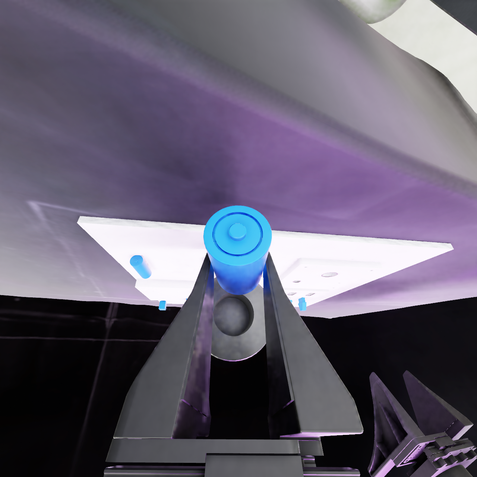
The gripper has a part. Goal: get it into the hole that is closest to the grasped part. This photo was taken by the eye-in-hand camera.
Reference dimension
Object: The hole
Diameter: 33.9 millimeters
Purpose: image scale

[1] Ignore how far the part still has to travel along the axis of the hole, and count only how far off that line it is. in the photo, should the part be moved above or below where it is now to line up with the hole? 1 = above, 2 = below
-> 2
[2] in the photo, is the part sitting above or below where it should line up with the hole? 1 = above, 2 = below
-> 1
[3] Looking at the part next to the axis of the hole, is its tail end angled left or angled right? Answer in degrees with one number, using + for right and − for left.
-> -9
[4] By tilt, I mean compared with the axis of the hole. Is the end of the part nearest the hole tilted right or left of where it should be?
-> right
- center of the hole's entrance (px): (233, 313)
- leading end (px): (238, 272)
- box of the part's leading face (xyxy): [216, 251, 261, 295]
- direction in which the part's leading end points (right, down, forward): [0.01, 0.47, 0.88]
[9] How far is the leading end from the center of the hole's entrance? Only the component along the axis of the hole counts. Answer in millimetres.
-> Hard to tell from nearly end-on: roughly 21 to 40 mm. A look from the side would help.
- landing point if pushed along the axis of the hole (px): (232, 285)
